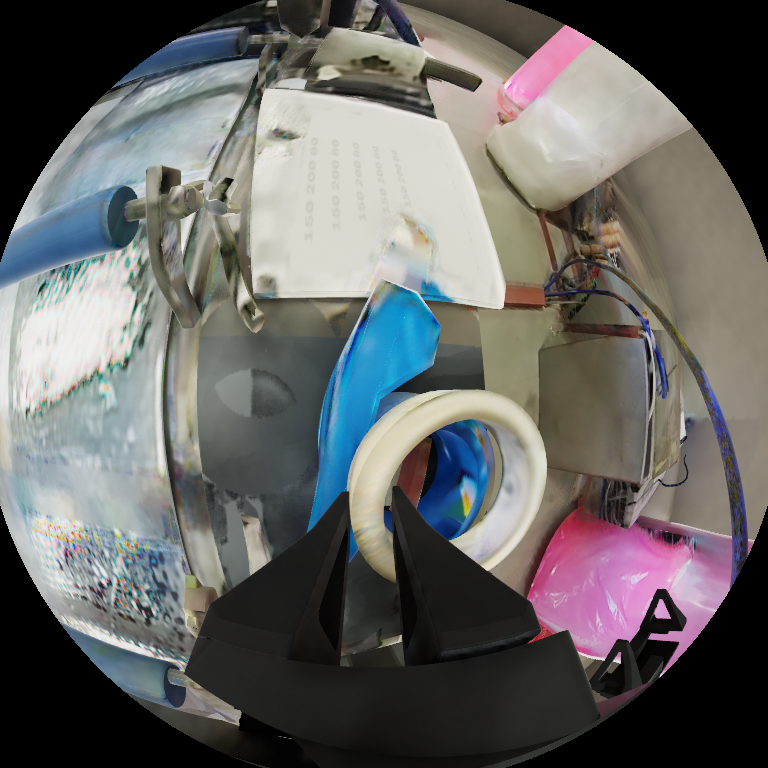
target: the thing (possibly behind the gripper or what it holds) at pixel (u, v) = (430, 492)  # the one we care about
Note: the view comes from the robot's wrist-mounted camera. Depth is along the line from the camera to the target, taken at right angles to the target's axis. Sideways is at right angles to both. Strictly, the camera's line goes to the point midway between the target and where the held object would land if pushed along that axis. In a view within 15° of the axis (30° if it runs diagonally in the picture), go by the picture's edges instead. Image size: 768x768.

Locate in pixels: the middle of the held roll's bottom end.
(444, 484)
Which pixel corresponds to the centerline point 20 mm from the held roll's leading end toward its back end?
(465, 497)
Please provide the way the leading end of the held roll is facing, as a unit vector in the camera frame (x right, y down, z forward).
[-0.26, 0.01, 0.96]
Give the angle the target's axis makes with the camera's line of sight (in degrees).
33.0°
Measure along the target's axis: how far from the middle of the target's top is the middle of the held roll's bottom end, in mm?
16.4 mm
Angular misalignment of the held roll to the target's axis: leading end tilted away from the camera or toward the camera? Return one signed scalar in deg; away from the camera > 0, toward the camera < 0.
0.3
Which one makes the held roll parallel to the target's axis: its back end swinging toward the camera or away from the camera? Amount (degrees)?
away, 0.3°
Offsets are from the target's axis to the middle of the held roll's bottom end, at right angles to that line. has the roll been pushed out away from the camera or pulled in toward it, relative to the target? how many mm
pulled in toward the camera, 5.6 mm
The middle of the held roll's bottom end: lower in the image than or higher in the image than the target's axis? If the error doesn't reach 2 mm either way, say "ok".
higher
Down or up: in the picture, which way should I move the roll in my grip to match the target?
down
